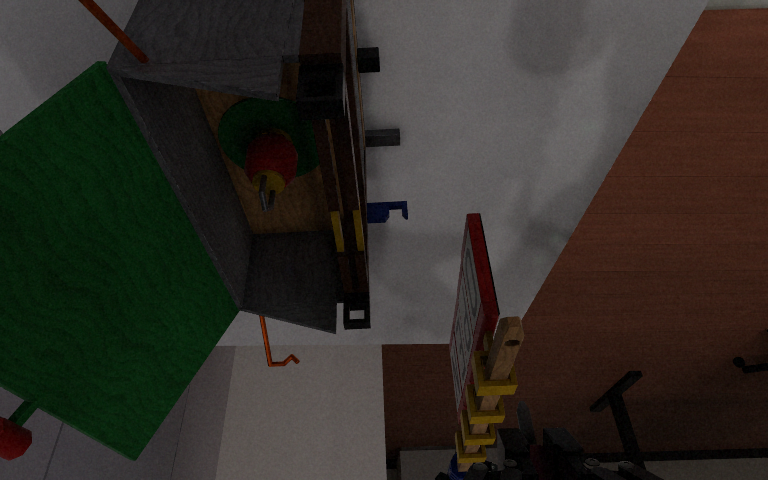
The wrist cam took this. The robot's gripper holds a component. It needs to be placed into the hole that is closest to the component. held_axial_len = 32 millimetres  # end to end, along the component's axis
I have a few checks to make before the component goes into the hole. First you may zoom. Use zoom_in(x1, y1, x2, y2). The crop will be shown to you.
zoom_in(390, 270, 600, 480)
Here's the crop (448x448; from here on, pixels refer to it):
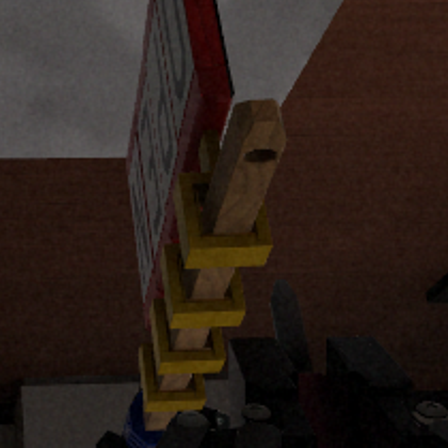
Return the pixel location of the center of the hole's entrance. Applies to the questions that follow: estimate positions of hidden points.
[259, 156]
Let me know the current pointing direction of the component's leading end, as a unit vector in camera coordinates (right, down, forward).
[0.00, -0.75, 0.67]
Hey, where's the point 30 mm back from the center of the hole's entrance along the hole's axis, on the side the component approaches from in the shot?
[290, 306]
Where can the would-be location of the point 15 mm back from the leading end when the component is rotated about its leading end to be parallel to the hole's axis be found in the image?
[297, 363]
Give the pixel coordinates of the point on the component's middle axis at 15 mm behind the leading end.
[295, 361]
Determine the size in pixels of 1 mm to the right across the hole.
5.1
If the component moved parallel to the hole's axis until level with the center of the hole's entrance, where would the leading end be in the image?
[255, 156]
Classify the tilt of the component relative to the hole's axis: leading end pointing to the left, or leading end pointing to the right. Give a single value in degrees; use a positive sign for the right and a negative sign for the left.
1
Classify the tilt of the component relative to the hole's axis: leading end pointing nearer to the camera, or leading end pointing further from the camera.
Further
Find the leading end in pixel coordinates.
[280, 280]
